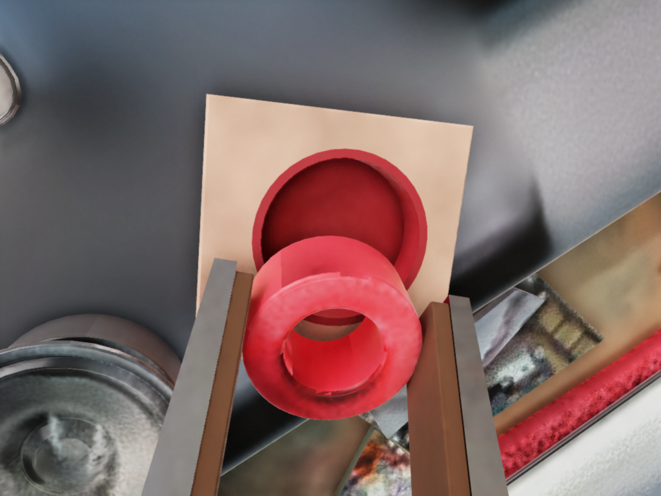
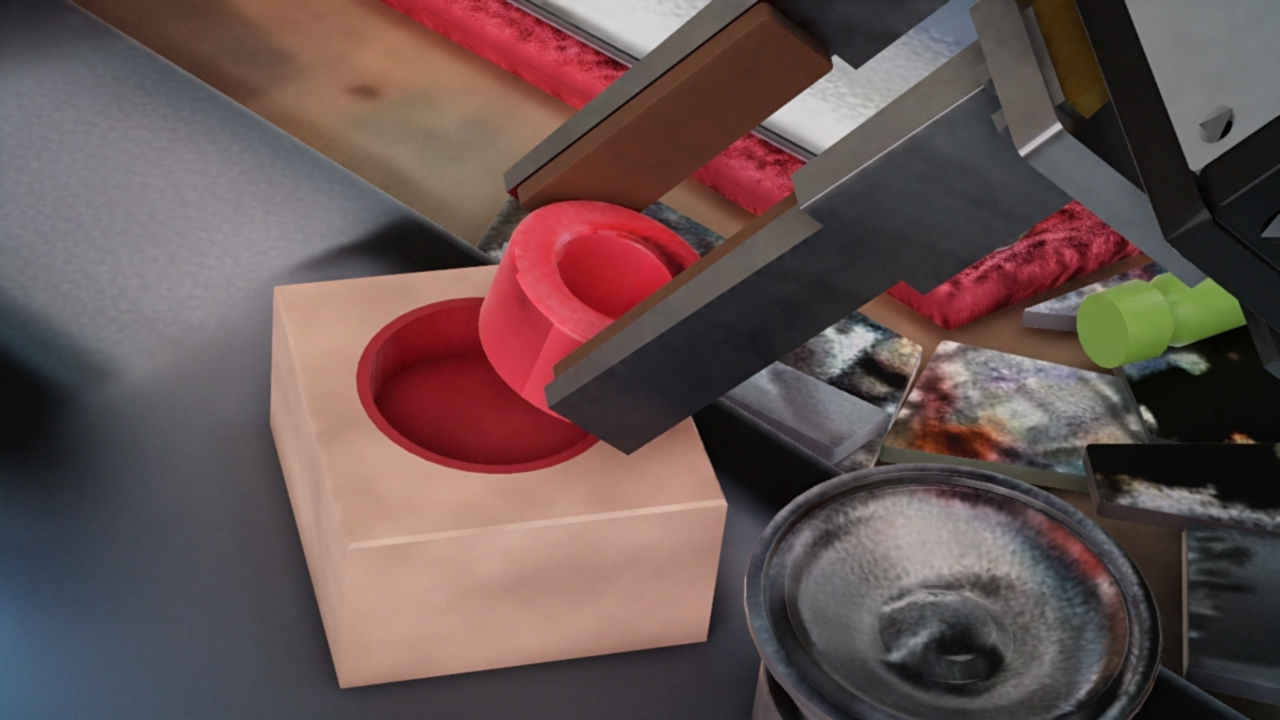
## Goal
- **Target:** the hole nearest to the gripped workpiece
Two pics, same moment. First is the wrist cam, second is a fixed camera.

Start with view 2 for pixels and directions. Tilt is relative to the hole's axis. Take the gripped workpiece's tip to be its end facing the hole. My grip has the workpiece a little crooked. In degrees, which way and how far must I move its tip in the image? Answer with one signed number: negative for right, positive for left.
-14°

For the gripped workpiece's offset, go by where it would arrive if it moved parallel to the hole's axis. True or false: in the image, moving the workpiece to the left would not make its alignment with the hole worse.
True

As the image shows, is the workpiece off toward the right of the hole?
Yes

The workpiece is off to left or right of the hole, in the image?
Right
